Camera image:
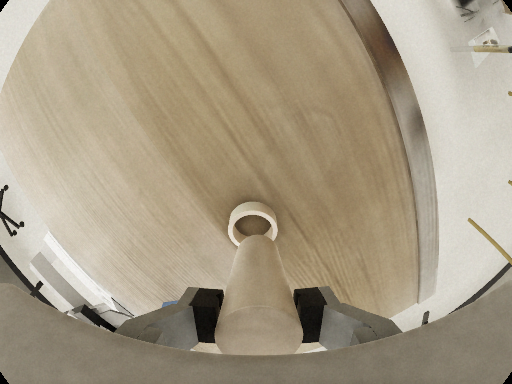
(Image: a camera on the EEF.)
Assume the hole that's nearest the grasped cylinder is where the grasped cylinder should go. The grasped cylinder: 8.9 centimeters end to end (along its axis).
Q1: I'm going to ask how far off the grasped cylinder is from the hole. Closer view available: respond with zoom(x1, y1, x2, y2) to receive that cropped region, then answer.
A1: zoom(110, 94, 400, 384)
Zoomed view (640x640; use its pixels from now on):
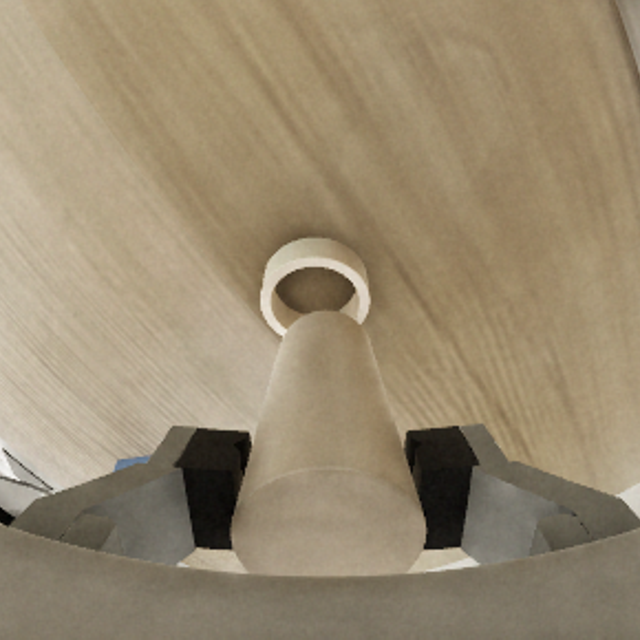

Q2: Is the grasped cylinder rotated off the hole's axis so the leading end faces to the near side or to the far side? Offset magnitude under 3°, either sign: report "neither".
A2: Far side

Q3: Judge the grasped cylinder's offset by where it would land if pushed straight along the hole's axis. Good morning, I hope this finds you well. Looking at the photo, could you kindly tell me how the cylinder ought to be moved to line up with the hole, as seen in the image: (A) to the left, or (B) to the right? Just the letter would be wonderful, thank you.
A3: A

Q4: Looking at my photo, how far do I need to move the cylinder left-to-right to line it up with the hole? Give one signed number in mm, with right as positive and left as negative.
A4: -4 mm
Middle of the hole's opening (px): (314, 304)
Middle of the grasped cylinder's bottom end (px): (325, 353)
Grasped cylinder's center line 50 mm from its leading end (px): (325, 429)
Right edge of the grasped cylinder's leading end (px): (371, 353)
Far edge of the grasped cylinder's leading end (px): (324, 395)
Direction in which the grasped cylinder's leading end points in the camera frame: [0.01, -0.06, 1.00]
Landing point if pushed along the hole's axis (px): (324, 302)
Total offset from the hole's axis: 4 mm
